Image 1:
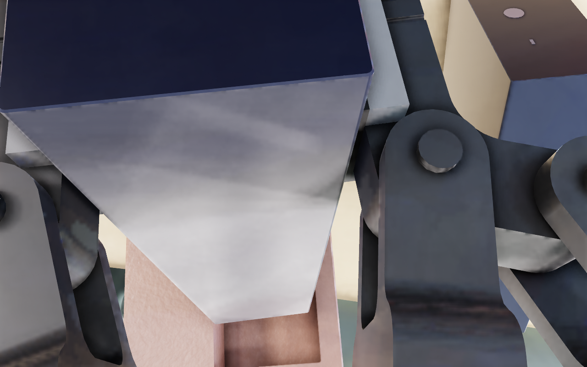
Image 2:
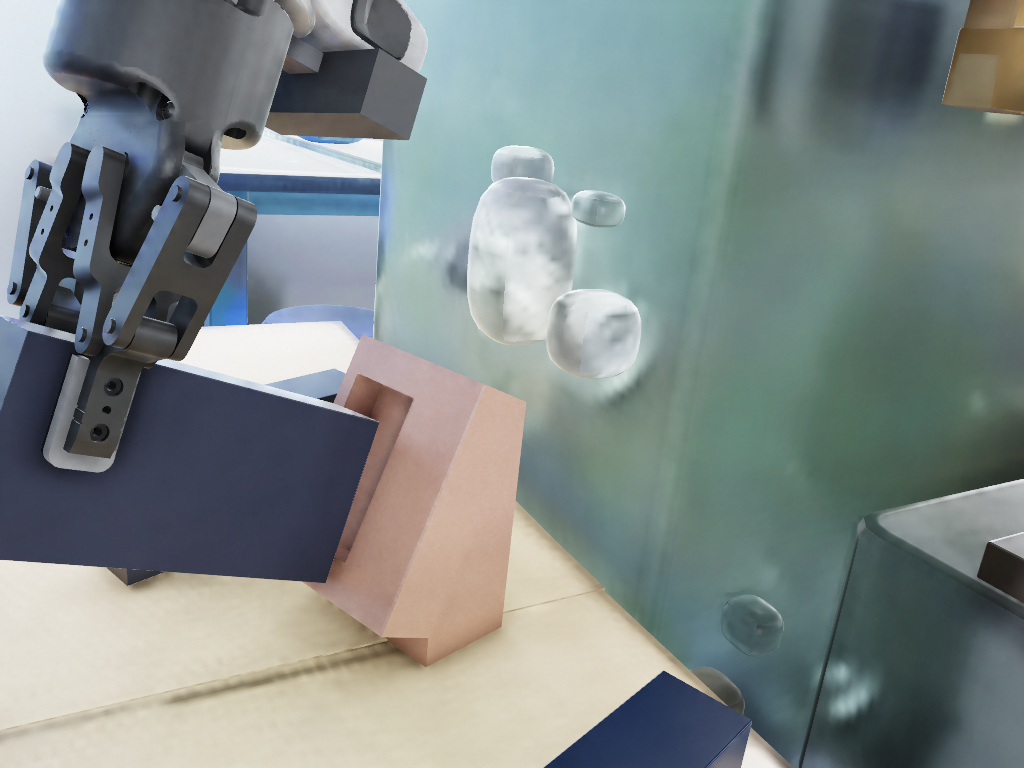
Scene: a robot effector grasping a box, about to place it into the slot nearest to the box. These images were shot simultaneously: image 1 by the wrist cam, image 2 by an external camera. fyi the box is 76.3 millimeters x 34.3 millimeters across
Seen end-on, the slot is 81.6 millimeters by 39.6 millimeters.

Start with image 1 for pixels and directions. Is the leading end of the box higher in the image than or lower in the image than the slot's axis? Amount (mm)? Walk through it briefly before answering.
Leading end at [251, 218], slot at [261, 256]
Gap along the axis ≈ 8.3 mm
Pushed straight in, it lands at [255, 223]
Its miss has a component of 33.2 px up in the image
Scale that way ≈ 2.48 px/mm
Offset = 33.2 / 2.48 = 13.4 mm
Answer: higher, 13.4 mm
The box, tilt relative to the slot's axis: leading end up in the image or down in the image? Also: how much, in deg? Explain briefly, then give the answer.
Leading end at [251, 218]
50 mm back along its center line: [241, 166]
If it were straight, that would be at [225, 175]
The difference has a component of 8.6 px up in the image
At about 3.17 px/mm, that's 8.6 / 3.17 = 2.7 mm
Its tail end leans asin(2.7 / 50) = 3° that way, so its leading end points down in the image
Answer: down, 3°
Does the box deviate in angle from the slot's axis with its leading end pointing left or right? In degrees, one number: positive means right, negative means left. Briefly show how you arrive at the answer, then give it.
Leading end at [251, 218]
50 mm back along its center line: [241, 166]
If it were straight, that would be at [225, 175]
The difference has a component of 15.5 px right
At about 3.32 px/mm, that's 15.5 / 3.32 = 4.7 mm
Its tail end leans asin(4.7 / 50) = 5° that way, so its leading end points left
Answer: -5
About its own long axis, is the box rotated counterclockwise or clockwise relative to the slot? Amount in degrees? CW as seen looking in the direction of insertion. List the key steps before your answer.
Across its leading end, its midline runs from [207, 223] to [295, 212]
Matched to the slot, that would run from [207, 220] to [296, 215]
So it's rolled about 3° counterclockwise
Answer: counterclockwise, 3°
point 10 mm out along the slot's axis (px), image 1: [258, 251]
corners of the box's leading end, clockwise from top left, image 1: [201, 134], [284, 125], [309, 312], [214, 324]
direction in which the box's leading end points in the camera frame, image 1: [-0.01, 0.37, 0.93]
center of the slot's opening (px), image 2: [351, 465]
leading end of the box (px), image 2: [330, 491]
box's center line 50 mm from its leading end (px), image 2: [238, 475]
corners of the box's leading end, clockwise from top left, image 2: [335, 403], [380, 421], [326, 583], [284, 556]
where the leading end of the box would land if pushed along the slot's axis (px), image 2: [343, 493]
